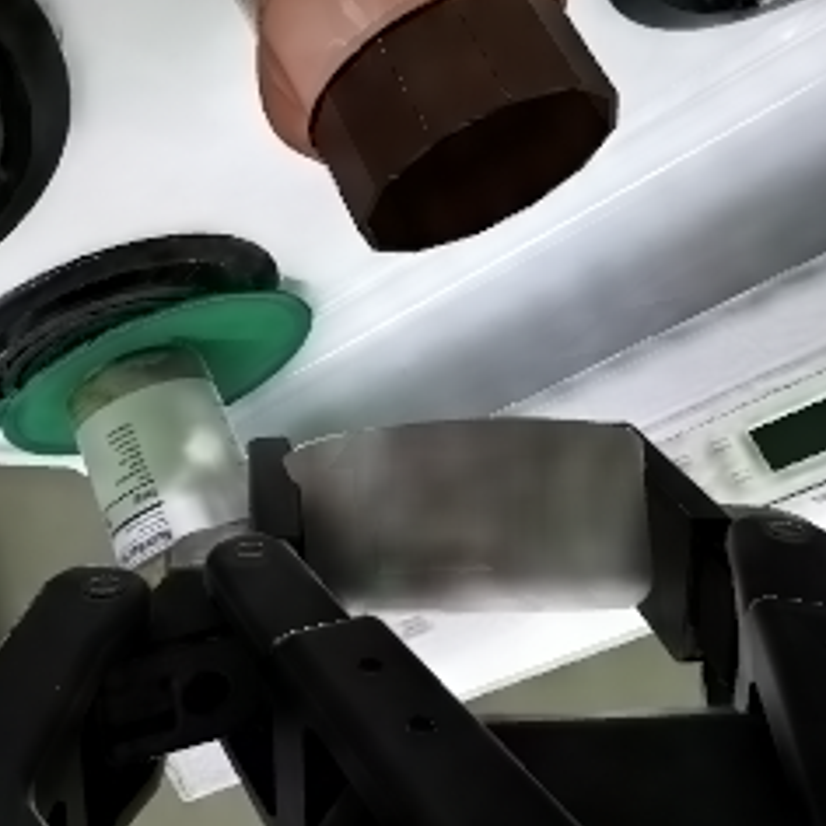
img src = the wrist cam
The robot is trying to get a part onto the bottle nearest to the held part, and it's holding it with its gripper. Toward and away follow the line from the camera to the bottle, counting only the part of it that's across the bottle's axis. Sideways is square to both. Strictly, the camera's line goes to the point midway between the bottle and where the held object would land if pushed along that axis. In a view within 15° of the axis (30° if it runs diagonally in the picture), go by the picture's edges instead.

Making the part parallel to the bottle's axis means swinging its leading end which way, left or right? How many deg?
Left, 19°
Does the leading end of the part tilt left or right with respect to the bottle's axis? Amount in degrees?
Right, 19°
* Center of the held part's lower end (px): (454, 452)
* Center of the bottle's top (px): (487, 178)
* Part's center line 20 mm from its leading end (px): (467, 583)
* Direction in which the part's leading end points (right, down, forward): [-0.02, -0.95, 0.31]
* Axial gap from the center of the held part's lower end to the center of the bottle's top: 0.041 m
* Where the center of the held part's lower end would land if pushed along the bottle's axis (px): (352, 237)
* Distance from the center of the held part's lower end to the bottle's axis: 0.025 m
